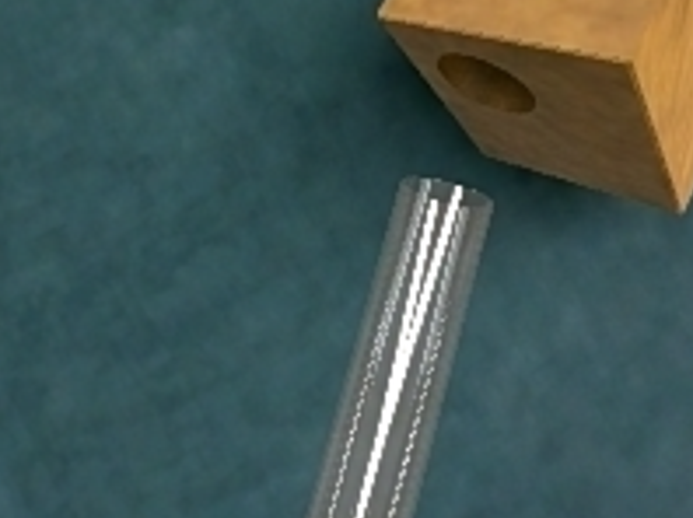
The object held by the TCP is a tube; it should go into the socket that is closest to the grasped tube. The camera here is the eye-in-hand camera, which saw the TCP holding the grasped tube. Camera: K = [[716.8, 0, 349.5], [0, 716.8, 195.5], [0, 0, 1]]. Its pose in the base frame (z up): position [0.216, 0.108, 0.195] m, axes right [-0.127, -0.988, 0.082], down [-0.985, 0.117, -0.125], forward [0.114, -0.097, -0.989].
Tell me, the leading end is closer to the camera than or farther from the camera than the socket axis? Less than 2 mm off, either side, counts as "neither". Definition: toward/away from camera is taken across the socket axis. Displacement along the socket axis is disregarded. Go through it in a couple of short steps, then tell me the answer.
Leading end at (446, 192), socket at (485, 84)
Gap along the axis ≈ 25.1 mm
Pushed straight in, it lands at (499, 91)
Its miss has a component of 0.5 px closer to the camera
Scale that way ≈ 1.73 px/mm
Offset = 0.5 / 1.73 = 0.3 mm
Answer: neither
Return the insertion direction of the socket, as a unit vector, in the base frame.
[0.81, -0.58, 0.00]
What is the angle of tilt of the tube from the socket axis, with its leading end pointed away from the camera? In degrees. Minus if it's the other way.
1
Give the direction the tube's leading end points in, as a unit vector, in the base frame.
[0.91, -0.40, -0.04]
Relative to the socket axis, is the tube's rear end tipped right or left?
right
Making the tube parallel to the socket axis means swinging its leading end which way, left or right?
right
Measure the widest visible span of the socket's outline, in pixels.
109
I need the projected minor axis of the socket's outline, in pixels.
40
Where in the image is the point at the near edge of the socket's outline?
(494, 65)
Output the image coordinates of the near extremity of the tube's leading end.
(452, 182)
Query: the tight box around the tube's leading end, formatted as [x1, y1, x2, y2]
[400, 176, 493, 208]
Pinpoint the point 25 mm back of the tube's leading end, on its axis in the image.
(415, 308)
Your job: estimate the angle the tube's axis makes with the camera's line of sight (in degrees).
77
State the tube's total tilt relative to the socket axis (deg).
12
